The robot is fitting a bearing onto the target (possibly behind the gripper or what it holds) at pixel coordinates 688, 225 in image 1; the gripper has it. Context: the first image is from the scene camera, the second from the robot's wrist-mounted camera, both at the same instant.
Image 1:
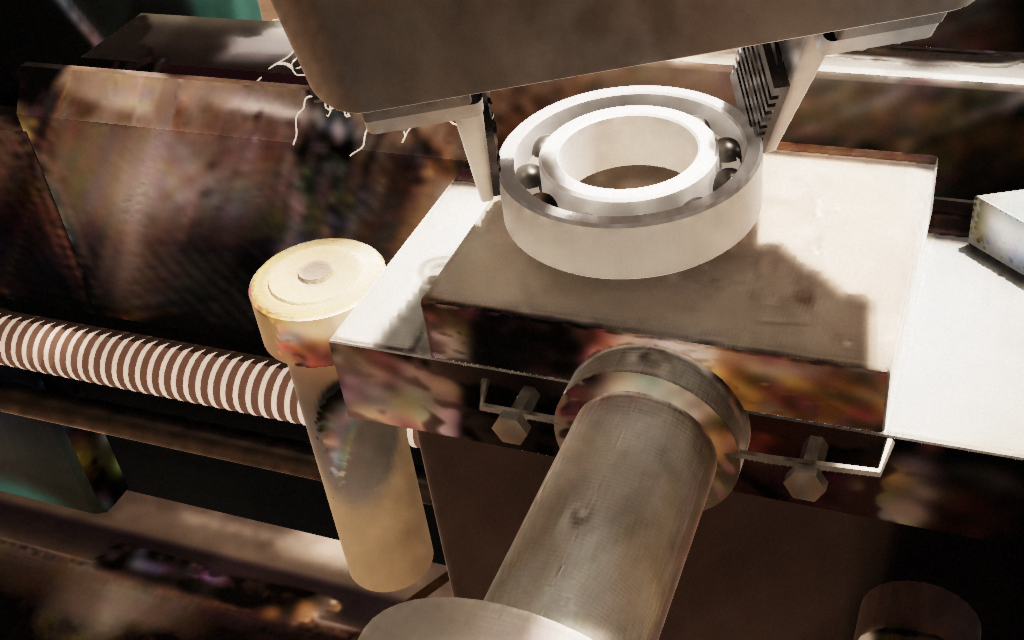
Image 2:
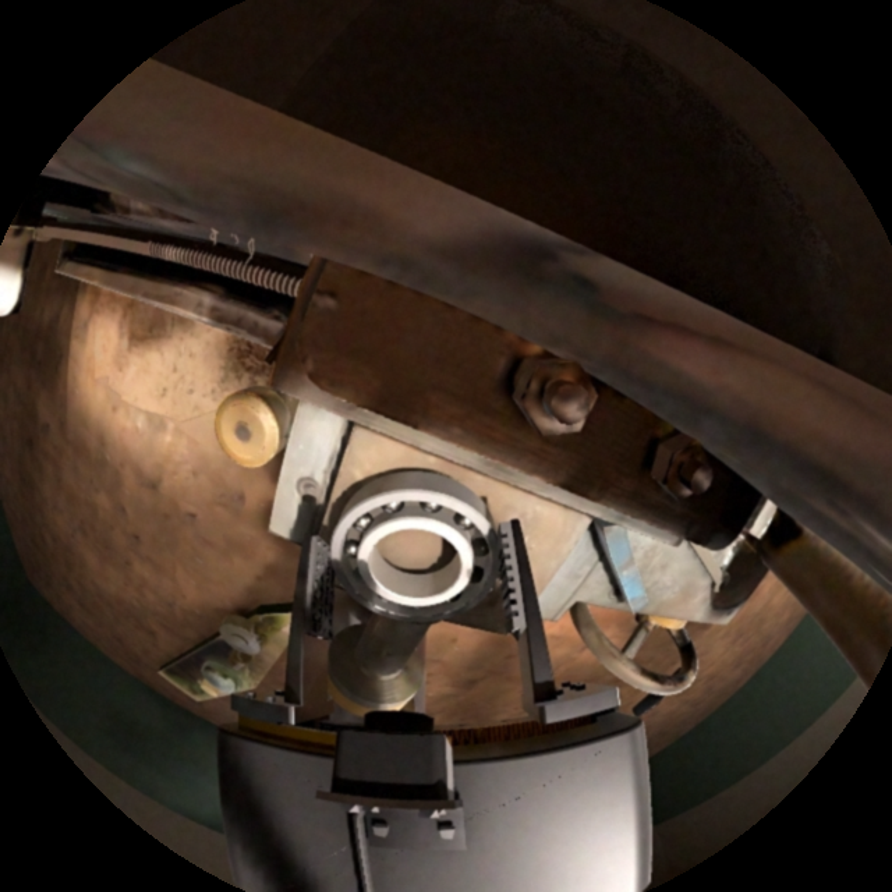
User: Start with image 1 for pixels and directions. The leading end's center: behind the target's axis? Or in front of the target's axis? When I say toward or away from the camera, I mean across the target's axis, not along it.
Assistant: Behind
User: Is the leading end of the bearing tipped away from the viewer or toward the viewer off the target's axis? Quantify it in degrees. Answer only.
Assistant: 1 deg away
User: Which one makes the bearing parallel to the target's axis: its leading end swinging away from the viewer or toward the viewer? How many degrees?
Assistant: 1 deg toward
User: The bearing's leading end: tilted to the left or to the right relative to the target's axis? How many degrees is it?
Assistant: 0 deg
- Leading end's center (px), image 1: [631, 202]
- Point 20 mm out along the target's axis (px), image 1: [686, 161]
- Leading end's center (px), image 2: [417, 542]
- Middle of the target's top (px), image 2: [449, 549]
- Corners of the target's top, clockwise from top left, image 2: [359, 404], [604, 504], [508, 636], [306, 577]
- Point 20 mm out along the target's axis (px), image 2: [451, 577]
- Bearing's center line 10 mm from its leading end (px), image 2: [415, 556]
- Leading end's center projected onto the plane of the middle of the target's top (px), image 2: [417, 536]
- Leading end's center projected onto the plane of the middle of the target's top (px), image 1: [632, 216]
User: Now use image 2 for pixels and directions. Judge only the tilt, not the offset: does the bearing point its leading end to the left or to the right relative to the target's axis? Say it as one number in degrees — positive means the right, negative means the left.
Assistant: 0
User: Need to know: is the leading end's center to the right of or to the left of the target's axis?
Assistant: Left
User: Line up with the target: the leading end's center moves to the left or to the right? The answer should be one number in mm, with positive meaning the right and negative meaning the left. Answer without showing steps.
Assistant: 15
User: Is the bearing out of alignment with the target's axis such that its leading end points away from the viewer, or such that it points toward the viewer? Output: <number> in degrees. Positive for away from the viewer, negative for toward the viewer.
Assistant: -1
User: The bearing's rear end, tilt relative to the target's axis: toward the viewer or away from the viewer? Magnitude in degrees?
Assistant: 1 deg away
